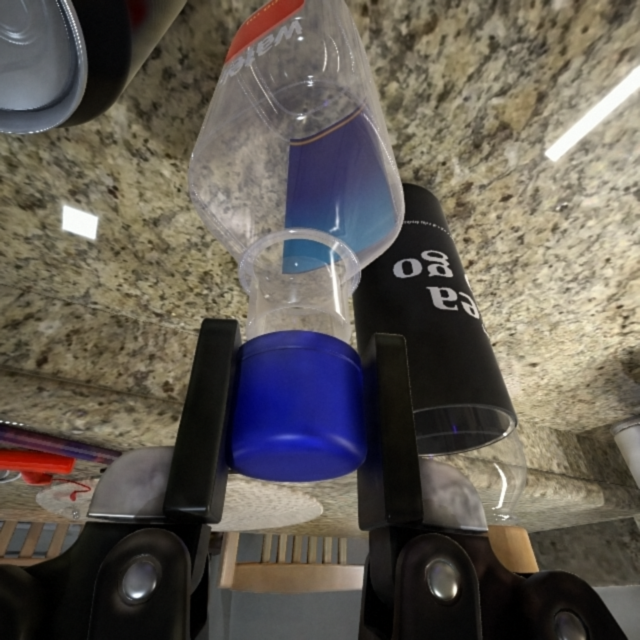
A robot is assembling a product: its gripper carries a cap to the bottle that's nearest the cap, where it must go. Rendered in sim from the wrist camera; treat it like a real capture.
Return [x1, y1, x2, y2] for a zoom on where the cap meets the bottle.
[140, 230, 440, 530]
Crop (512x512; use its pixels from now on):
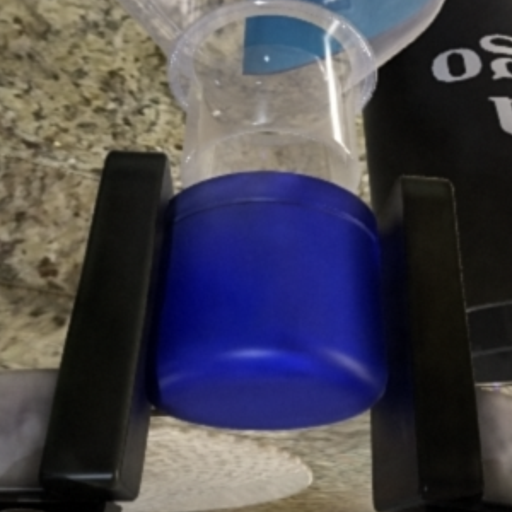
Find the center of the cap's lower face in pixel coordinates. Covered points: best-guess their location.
[268, 232]
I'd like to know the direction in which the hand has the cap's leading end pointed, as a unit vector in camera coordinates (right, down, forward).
[-0.01, -0.80, 0.60]
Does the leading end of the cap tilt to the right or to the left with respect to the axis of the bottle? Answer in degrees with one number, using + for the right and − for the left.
0
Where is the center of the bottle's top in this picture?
[270, 180]
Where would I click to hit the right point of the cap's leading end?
[376, 234]
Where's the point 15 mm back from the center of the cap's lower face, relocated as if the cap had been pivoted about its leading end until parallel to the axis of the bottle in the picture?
[266, 336]
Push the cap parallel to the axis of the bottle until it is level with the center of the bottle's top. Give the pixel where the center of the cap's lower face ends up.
[268, 197]
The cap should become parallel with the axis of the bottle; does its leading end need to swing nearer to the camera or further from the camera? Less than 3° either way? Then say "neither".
neither
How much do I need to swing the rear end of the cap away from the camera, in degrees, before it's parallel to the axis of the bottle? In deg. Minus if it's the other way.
0
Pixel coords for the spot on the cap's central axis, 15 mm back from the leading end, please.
[265, 336]
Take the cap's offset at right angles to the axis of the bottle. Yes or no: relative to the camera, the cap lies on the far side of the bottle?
Yes
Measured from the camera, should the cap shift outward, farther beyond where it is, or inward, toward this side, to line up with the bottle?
Inward
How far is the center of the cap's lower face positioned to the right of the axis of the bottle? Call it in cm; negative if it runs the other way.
0.0
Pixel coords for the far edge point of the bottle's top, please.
[269, 226]
